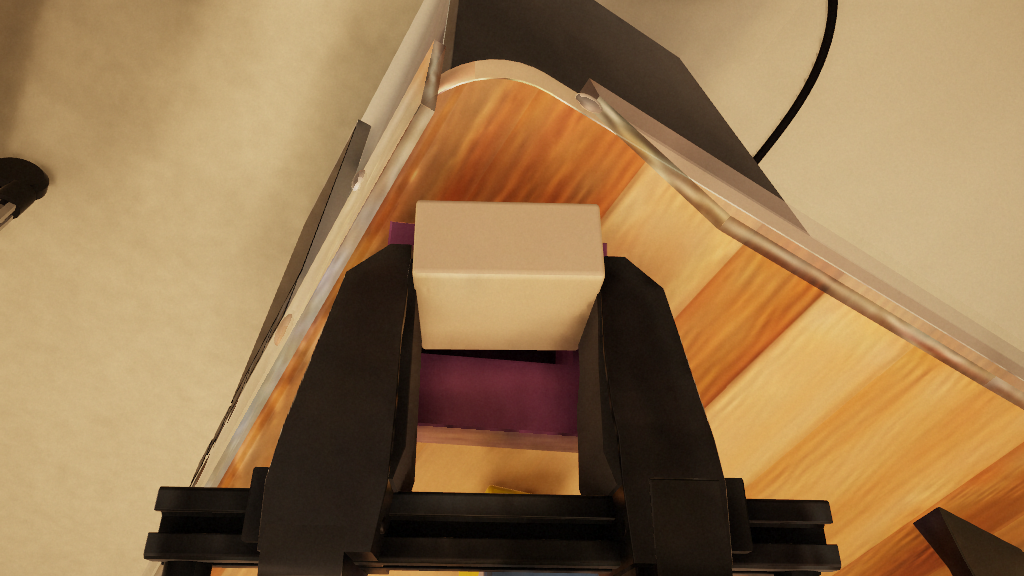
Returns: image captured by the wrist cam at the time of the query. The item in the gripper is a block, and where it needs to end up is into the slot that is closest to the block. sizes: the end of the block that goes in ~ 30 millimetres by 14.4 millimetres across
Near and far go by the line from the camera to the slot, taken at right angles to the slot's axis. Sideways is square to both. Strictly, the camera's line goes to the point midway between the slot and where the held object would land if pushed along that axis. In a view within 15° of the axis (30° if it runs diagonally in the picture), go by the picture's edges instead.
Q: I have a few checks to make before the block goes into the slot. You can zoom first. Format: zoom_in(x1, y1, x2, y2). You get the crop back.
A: zoom_in(320, 180, 600, 460)
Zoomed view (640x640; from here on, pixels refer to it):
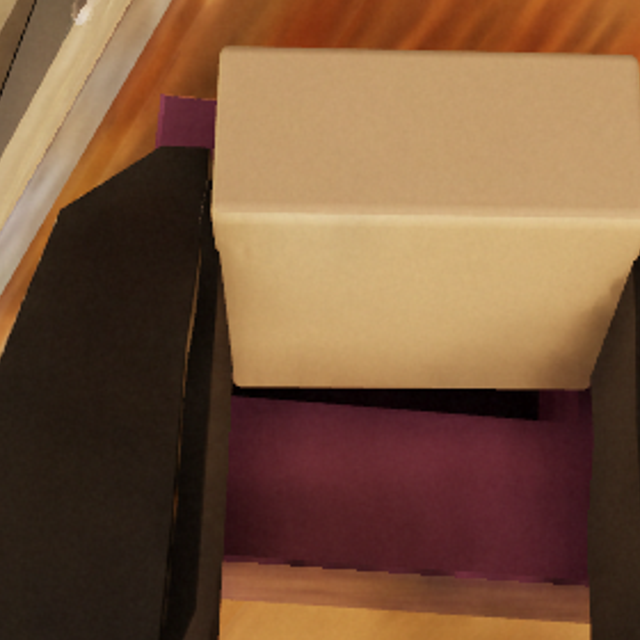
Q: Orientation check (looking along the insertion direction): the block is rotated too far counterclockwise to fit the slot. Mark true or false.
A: True
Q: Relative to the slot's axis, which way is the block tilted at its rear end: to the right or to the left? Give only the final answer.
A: Left
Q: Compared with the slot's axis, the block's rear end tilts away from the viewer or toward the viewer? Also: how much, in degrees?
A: Away, 4.6 degrees
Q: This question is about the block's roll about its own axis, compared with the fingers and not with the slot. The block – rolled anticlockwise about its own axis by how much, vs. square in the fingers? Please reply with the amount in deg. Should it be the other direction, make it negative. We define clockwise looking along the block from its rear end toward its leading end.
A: 1.4
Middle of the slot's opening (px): (407, 326)
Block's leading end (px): (411, 315)
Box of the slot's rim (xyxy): [223, 230, 580, 424]
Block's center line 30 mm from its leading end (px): (432, 137)
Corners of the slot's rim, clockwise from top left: (239, 230), (580, 261), (577, 424), (223, 395)
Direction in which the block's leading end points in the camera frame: [-0.06, 0.45, 0.89]
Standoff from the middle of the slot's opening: 0.003 m
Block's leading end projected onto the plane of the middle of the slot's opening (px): (408, 324)
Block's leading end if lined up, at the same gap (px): (411, 317)
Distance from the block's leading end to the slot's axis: 0.000 m
